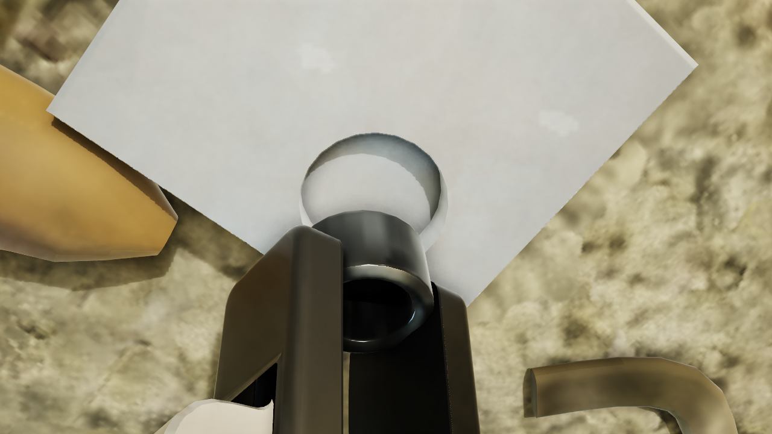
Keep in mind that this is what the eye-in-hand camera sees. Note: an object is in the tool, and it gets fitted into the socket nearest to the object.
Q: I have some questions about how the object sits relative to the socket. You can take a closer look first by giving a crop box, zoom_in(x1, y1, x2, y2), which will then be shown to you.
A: zoom_in(190, 40, 530, 380)
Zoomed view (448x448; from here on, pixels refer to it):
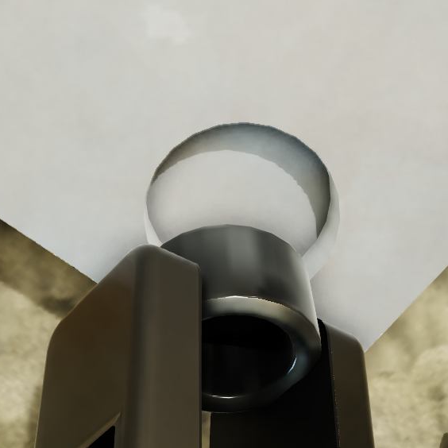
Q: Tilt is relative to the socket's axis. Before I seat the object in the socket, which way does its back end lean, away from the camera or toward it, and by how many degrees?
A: Away from the camera, by 20 degrees.
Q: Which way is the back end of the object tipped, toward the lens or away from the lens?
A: Away from the lens
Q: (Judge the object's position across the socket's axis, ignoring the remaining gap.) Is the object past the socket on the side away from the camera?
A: Yes
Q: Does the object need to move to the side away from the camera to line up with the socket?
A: No
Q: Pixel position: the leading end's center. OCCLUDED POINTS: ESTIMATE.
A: (224, 283)
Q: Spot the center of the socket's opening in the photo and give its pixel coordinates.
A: (243, 217)
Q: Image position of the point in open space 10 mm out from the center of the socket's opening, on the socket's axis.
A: (249, 251)
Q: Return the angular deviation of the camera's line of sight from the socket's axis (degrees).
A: 22
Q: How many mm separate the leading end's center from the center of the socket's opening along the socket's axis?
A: 5 mm
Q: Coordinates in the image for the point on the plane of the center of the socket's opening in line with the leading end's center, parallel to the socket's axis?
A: (221, 264)
